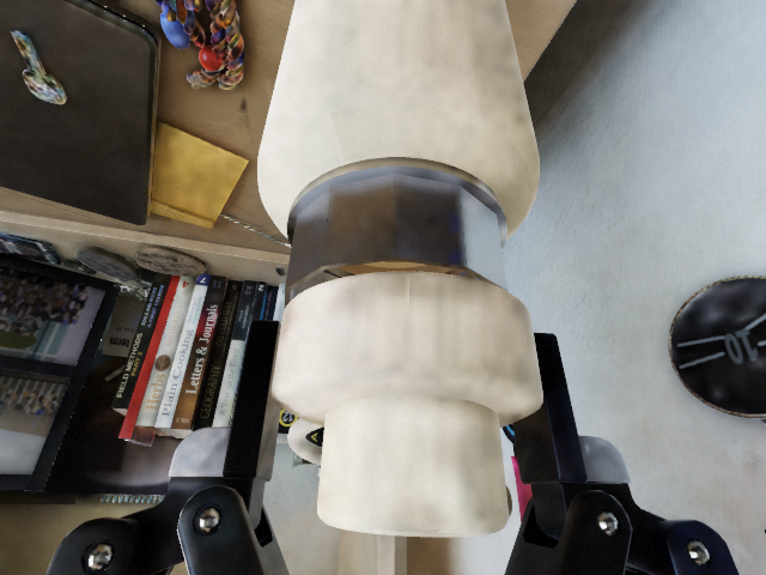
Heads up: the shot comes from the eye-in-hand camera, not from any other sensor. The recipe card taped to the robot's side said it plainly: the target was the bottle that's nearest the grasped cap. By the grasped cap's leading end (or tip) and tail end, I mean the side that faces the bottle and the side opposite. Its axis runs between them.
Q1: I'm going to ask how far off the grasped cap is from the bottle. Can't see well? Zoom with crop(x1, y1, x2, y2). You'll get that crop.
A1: crop(250, 195, 630, 575)
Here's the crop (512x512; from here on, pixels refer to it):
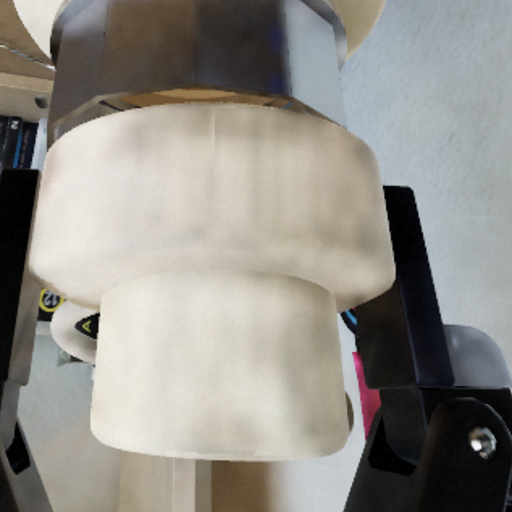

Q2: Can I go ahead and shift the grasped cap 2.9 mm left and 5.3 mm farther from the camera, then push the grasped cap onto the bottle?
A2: Not yet. That move goes the wrong way. Move the grasped cap 2.9 mm left and 5.3 mm closer to the camera. Then guide it straight on.

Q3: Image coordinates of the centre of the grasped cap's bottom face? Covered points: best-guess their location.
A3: [208, 177]

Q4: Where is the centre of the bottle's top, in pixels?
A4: [194, 161]

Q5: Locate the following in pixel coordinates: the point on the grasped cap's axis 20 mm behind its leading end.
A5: [208, 270]

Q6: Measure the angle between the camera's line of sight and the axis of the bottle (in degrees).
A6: 67

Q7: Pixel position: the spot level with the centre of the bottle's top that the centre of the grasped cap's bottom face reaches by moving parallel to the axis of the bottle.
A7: [208, 170]

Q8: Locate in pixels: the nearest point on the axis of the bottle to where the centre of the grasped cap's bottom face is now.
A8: [194, 167]

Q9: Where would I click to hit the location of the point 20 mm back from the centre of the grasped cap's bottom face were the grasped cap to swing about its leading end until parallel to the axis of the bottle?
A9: [208, 269]
